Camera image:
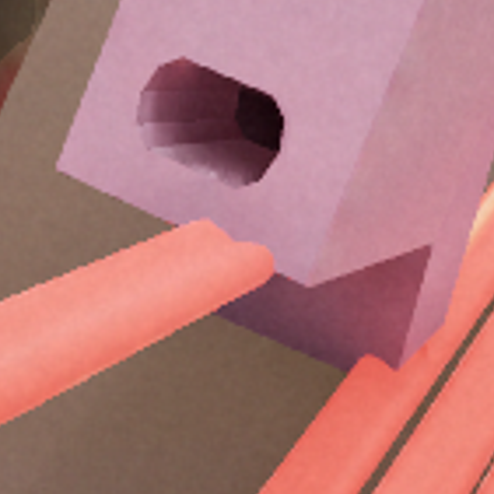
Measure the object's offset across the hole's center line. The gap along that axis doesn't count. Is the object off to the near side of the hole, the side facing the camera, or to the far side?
near
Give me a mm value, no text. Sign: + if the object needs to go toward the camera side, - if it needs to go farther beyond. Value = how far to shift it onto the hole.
-1
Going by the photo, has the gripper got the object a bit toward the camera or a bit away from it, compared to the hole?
A bit toward the camera, 1 mm.
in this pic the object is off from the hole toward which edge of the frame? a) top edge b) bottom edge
b
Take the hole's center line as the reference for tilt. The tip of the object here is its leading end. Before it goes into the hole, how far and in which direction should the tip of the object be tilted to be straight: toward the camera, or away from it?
2.5° away from the camera
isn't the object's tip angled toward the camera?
yes
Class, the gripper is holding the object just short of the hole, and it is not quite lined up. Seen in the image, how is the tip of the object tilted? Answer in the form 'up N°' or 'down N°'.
up 4.0°
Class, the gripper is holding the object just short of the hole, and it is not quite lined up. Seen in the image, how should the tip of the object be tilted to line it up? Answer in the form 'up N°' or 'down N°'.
down 4.0°
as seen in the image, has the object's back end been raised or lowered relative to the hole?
it's been lowered.
